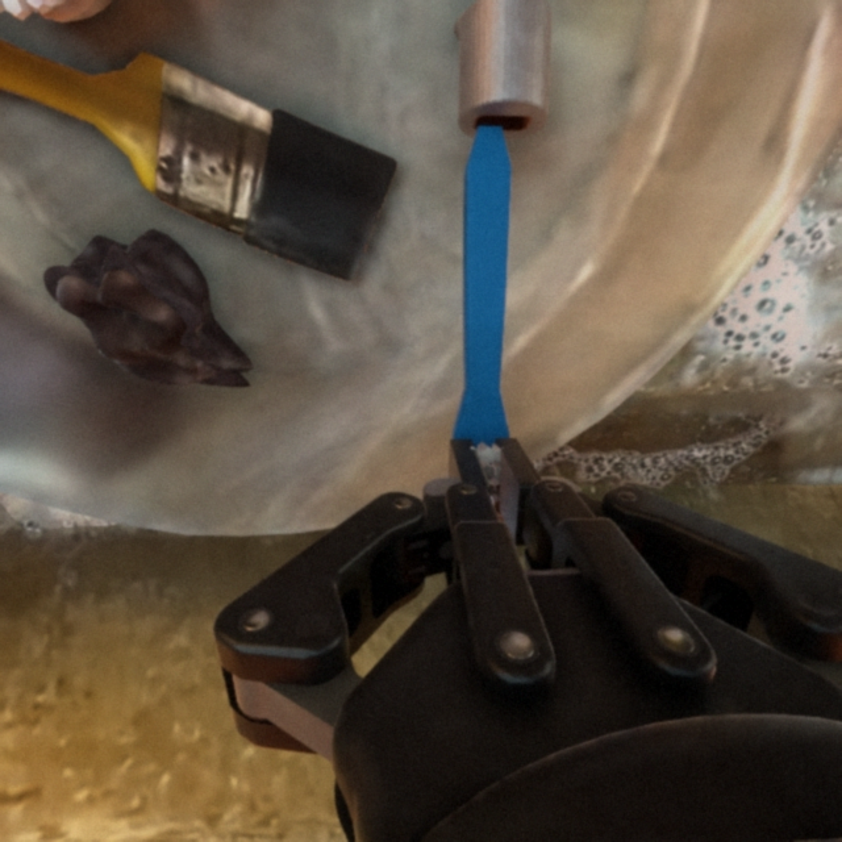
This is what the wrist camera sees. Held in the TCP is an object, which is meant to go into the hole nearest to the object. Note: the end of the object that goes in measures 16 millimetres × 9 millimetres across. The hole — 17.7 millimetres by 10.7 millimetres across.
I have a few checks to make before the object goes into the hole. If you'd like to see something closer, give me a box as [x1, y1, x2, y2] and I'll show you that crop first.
[350, 70, 600, 320]
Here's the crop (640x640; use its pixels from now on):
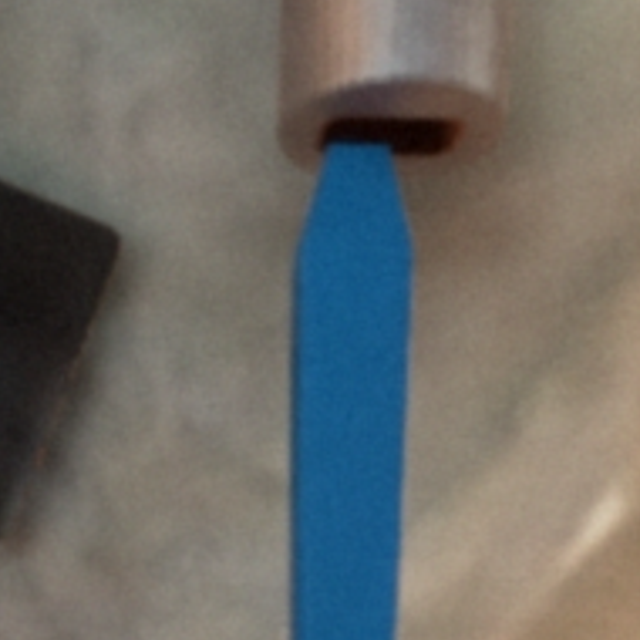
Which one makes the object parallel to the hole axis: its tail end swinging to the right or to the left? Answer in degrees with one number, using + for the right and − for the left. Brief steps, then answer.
Leading end at (354, 153)
50 mm back along its center line: (345, 544)
If it were straight, that would be at (343, 543)
The difference has a component of 1.3 px to the right
At about 7.2 px/mm, that's 1.3 / 7.2 = 0.2 mm
Its tail end leans asin(0.2 / 50) = 0° that way
Answer: 0
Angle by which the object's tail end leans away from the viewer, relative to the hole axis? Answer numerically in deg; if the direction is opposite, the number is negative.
1
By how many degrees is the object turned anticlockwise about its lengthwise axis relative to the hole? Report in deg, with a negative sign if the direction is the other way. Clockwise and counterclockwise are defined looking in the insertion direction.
-1
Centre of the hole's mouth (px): (389, 137)
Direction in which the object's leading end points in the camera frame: [0.00, -0.98, -0.19]
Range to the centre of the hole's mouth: 19.2 cm
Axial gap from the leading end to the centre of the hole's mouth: 2.6 mm
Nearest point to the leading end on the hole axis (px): (388, 158)
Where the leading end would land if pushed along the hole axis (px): (355, 131)
